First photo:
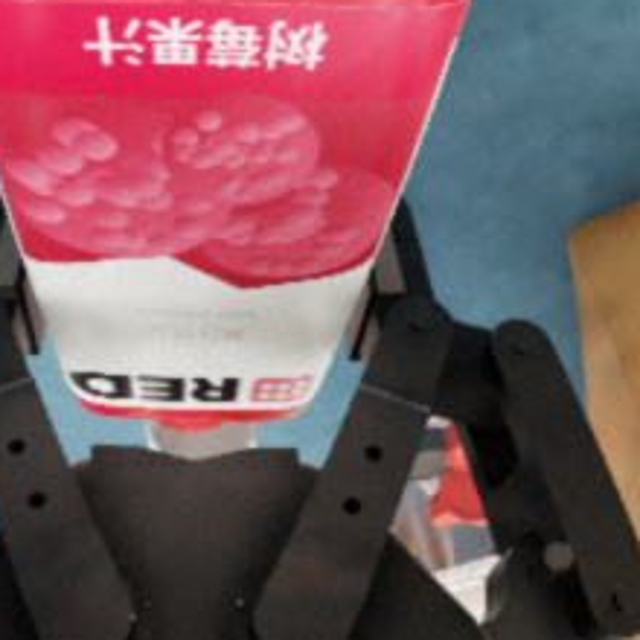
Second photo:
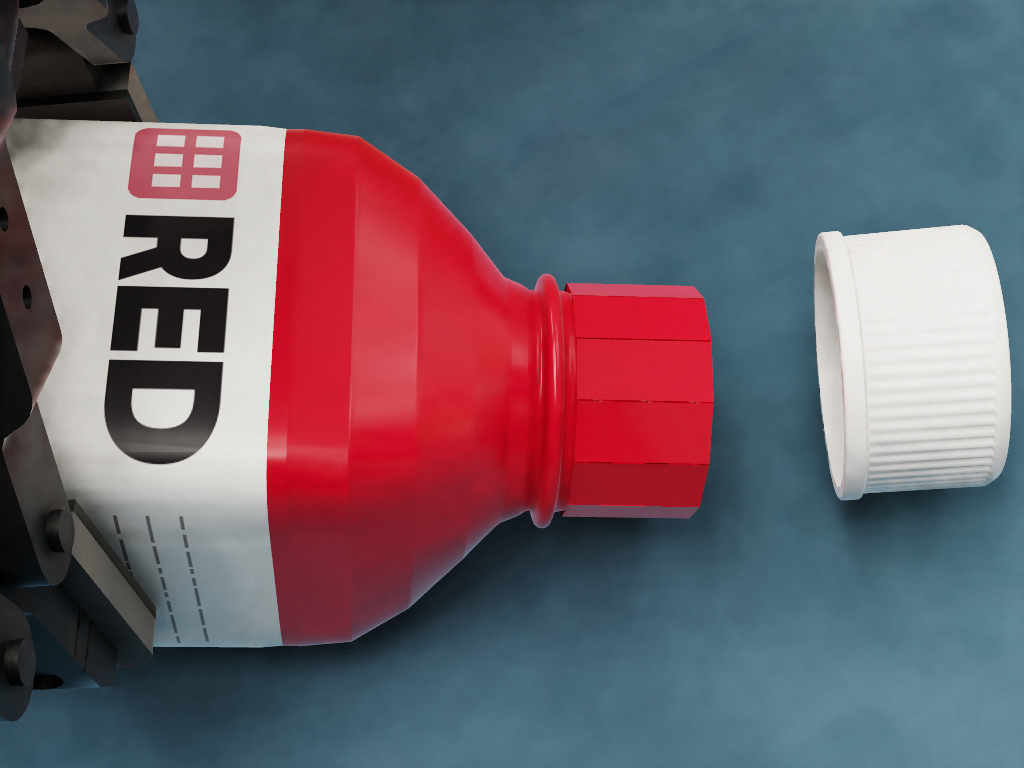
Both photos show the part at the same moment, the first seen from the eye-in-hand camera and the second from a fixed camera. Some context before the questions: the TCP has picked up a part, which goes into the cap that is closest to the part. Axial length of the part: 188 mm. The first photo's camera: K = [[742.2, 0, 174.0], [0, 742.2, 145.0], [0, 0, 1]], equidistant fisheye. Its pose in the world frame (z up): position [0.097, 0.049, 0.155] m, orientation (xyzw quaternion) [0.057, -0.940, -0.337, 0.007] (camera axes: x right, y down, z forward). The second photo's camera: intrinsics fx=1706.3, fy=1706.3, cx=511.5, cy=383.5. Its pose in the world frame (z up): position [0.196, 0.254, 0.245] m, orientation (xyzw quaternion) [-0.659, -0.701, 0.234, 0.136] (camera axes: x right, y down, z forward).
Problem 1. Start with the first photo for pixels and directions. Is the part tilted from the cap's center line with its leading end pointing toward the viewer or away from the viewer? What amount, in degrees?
Away, 11°

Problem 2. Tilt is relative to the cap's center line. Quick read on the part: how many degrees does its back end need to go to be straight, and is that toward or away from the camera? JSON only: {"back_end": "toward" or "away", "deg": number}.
{"back_end": "away", "deg": 11}
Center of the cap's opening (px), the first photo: (203, 414)
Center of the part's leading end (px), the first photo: (191, 382)
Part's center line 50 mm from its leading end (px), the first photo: (194, 309)
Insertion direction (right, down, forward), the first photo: [0.00, 0.77, 0.63]
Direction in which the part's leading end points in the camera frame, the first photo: [0.01, 0.64, 0.77]
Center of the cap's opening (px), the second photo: (828, 367)
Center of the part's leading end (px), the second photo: (691, 402)
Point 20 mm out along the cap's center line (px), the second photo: (689, 378)
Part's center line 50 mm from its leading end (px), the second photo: (343, 395)
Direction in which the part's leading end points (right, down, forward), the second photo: [1.00, 0.02, 0.07]
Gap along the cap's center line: 20.0 mm
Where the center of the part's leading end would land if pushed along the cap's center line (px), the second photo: (831, 391)
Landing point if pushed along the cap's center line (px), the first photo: (190, 414)
